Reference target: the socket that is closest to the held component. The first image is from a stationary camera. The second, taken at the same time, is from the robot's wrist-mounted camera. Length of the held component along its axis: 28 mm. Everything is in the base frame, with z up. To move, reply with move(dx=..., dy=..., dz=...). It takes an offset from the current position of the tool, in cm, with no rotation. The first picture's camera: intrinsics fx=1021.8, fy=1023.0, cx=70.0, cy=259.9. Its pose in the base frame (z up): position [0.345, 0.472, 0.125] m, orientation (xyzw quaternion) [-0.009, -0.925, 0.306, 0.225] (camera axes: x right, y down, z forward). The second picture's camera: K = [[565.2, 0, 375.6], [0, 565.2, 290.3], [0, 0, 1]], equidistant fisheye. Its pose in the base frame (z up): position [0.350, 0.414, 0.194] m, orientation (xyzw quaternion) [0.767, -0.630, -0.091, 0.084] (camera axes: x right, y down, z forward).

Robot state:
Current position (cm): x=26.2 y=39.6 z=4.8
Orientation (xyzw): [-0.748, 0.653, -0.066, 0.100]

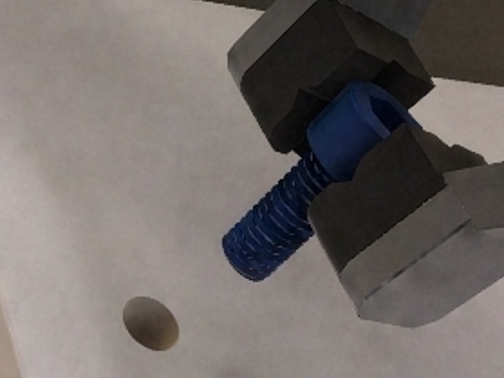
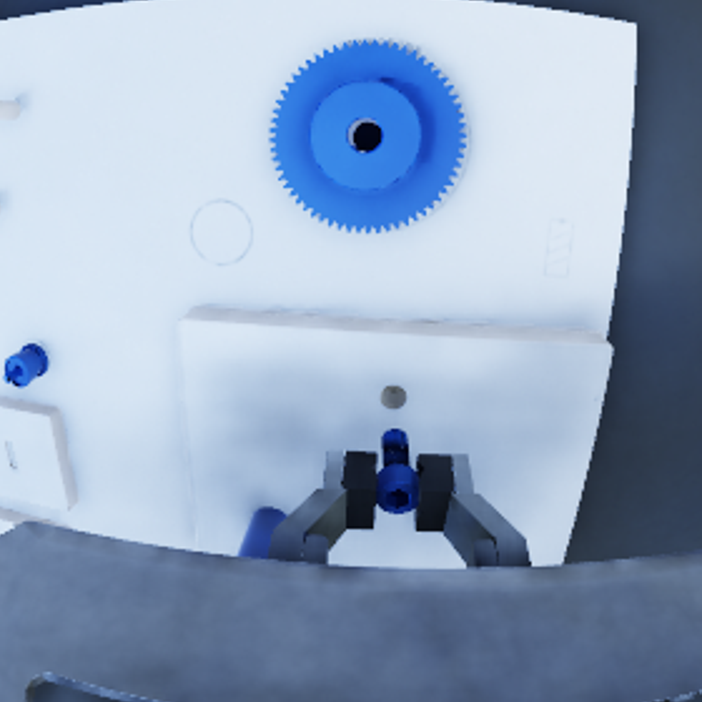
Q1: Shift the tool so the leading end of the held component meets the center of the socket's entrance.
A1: move(dx=0.7, dy=0.2, dz=-1.5)
